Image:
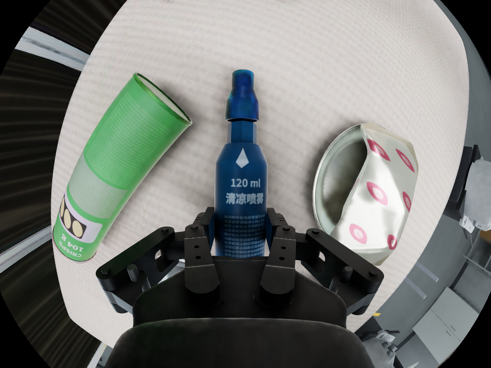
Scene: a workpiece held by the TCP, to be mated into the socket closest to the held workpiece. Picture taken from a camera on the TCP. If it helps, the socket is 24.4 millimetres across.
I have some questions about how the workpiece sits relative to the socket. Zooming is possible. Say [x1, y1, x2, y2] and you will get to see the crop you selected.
[150, 80, 300, 230]
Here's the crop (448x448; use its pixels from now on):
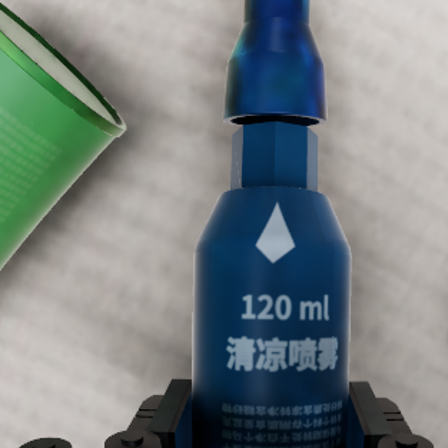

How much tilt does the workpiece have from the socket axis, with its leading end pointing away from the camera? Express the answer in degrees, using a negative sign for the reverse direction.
11

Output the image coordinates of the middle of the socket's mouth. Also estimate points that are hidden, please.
x=275, y=121

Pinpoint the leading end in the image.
x=275, y=135

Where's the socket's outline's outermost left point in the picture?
x=230, y=121

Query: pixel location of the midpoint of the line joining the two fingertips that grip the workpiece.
x=269, y=419

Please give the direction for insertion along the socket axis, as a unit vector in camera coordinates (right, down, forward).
[0.02, -0.98, -0.20]

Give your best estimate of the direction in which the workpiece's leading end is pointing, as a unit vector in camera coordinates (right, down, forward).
[0.02, -1.00, -0.01]

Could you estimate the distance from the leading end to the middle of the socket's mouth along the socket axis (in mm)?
4.1

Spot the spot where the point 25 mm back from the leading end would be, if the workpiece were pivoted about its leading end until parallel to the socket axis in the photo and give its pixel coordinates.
x=273, y=224

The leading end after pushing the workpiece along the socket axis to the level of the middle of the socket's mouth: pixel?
x=275, y=120
